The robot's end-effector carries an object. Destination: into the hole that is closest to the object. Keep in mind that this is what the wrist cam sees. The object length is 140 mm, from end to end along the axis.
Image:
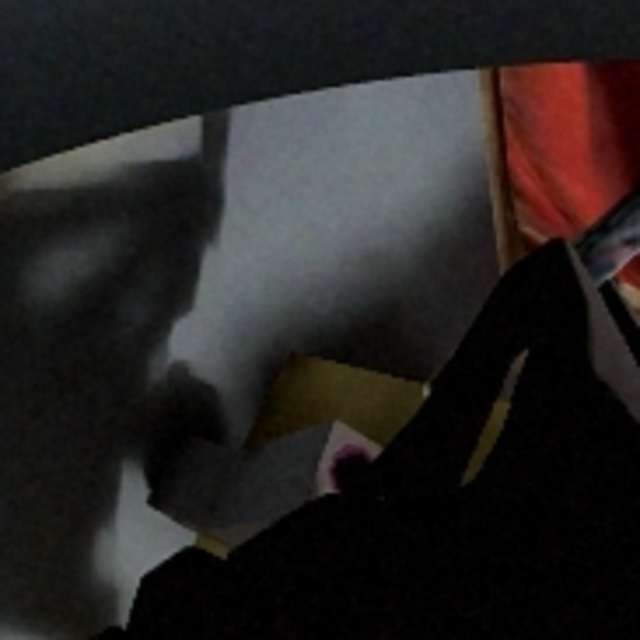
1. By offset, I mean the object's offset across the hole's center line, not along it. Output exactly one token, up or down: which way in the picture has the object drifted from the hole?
up
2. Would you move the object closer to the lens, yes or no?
Yes
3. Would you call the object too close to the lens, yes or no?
No
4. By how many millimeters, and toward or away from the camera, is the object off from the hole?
6.1 mm away from the camera.
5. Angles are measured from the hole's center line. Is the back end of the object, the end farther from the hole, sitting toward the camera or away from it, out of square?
Away from it
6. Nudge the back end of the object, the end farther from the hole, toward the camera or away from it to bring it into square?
Toward the camera
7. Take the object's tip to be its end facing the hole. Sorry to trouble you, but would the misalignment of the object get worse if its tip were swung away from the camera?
No
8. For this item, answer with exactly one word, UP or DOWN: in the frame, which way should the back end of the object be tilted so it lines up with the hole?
DOWN
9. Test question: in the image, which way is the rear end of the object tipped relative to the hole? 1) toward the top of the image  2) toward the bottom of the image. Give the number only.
1
